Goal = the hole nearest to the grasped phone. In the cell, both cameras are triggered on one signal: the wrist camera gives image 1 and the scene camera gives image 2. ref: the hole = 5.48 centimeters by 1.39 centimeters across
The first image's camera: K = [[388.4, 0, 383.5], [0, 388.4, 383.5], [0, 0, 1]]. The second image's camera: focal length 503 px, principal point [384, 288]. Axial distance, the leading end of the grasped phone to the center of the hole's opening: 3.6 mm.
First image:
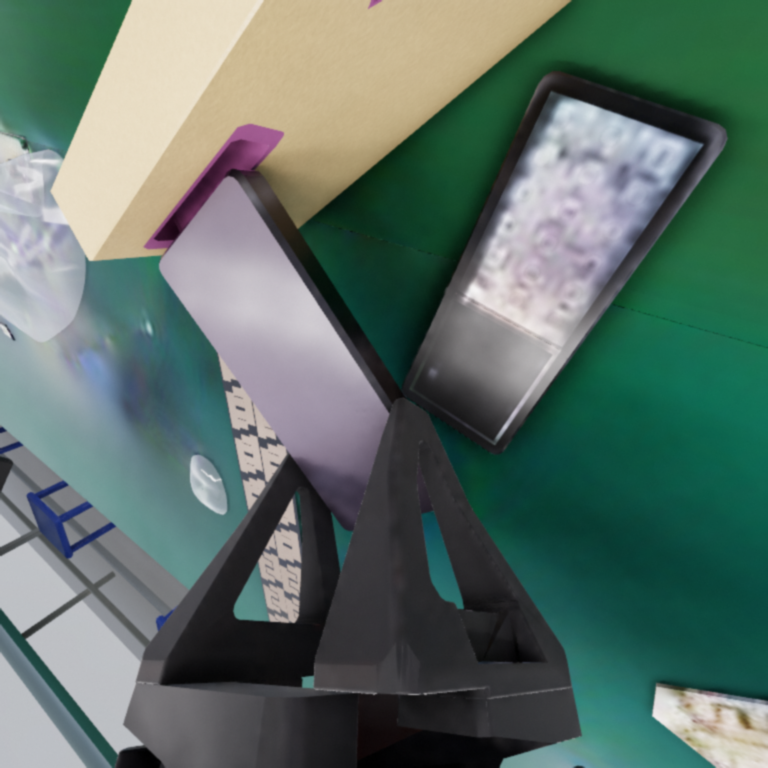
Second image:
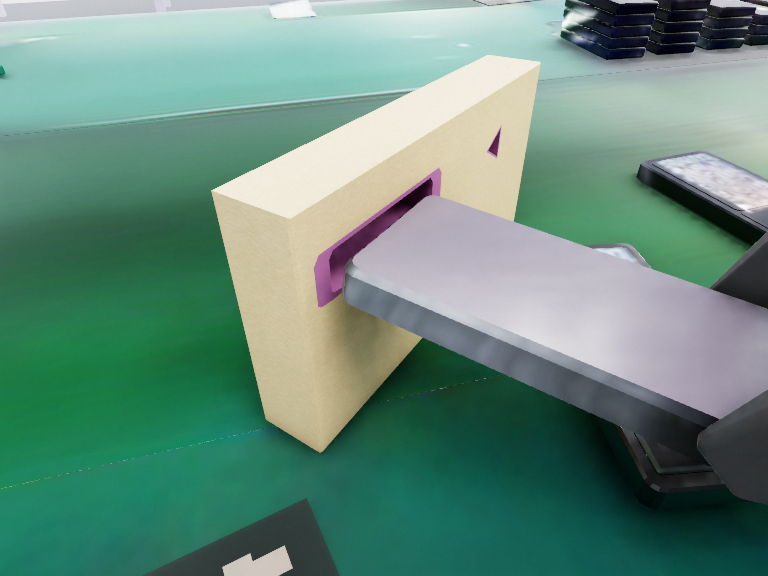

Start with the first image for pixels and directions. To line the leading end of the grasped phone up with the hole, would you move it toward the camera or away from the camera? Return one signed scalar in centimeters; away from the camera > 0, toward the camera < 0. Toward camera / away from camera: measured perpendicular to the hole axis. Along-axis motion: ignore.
-0.4

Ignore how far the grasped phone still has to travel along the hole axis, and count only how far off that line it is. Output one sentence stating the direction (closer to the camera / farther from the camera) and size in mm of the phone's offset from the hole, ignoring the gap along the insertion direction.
The phone is 4 mm farther from the camera.

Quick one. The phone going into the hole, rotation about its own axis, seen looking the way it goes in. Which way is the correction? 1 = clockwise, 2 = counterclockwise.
2

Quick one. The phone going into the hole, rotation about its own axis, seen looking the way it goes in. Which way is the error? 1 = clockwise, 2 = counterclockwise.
1

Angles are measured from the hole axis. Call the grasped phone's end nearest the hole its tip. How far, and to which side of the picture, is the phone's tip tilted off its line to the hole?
7° to the left

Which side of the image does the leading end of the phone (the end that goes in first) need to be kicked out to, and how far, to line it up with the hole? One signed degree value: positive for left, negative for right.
-7°
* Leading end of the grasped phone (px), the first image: [200, 217]
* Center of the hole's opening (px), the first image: [206, 197]
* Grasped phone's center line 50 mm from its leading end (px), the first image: [287, 346]
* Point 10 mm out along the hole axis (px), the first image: [221, 226]
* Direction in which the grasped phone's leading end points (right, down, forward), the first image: [-0.54, -0.83, -0.15]
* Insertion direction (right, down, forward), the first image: [-0.43, -0.90, -0.12]
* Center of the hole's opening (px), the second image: [387, 230]
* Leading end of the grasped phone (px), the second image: [386, 239]
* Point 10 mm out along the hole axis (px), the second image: [415, 240]
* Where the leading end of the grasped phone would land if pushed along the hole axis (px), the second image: [376, 235]
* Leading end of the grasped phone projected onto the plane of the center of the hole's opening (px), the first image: [195, 207]

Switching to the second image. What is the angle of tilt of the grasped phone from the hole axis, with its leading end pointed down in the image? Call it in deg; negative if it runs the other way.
-2

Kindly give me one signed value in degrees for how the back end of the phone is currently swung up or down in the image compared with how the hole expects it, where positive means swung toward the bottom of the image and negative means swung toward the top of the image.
+2°
